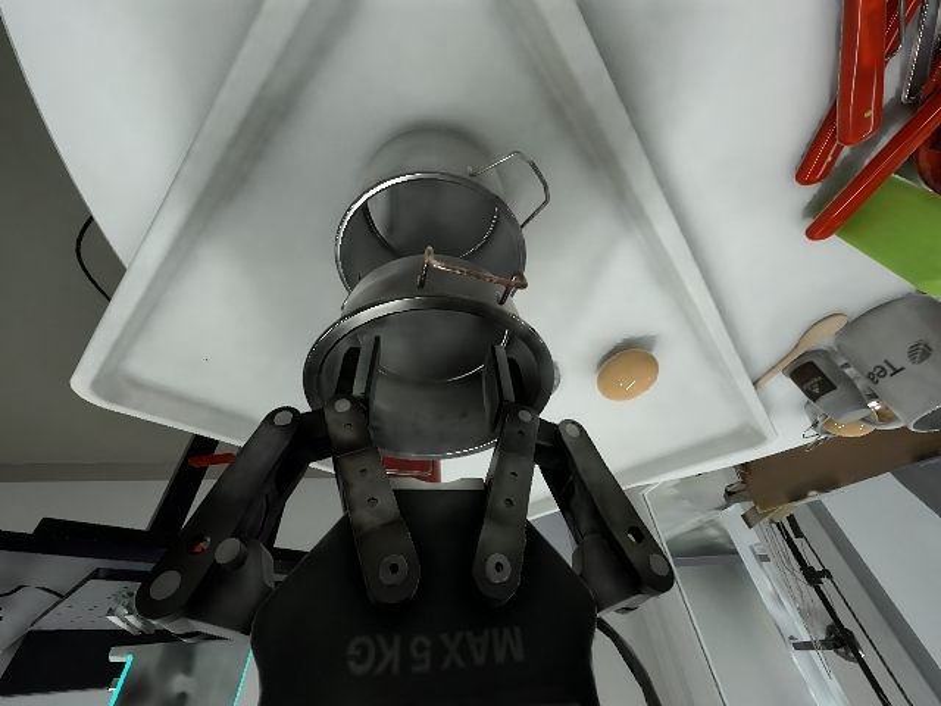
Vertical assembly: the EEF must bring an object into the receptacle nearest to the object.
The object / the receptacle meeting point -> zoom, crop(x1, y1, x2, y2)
crop(260, 150, 620, 510)
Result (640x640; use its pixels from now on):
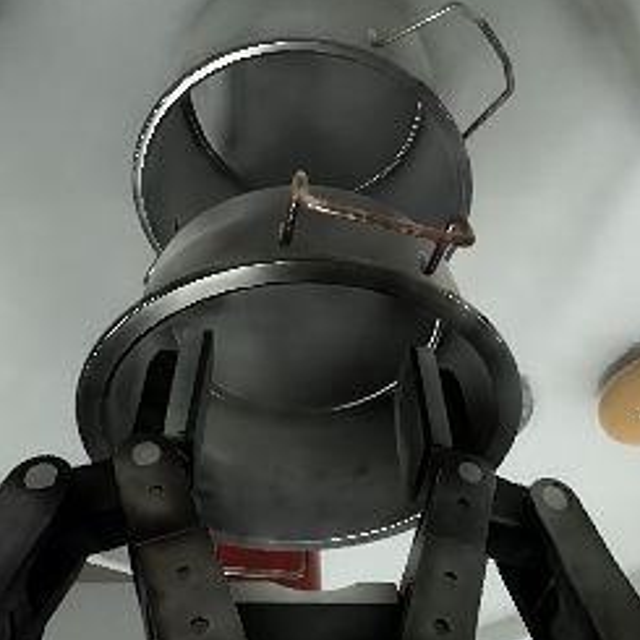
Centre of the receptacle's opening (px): (307, 212)
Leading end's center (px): (306, 316)
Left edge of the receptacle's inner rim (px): (147, 209)
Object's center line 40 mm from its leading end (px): (307, 423)
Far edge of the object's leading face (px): (306, 413)
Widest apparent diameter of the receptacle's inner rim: 316 px
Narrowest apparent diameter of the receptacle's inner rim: 266 px
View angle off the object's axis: 40 degrees
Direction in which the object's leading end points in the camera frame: [-0.08, -0.69, 0.72]
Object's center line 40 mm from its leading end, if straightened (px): (306, 432)
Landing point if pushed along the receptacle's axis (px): (306, 261)
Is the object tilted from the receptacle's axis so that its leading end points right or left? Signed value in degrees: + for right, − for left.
0
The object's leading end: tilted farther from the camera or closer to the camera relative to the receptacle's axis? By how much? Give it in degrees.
Farther, 5 degrees
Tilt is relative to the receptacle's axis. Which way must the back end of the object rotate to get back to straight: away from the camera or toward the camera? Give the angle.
Away from the camera, 5°
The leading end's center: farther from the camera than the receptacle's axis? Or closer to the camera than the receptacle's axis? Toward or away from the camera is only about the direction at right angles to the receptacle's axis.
Farther
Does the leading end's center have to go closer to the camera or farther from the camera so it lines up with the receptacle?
Closer
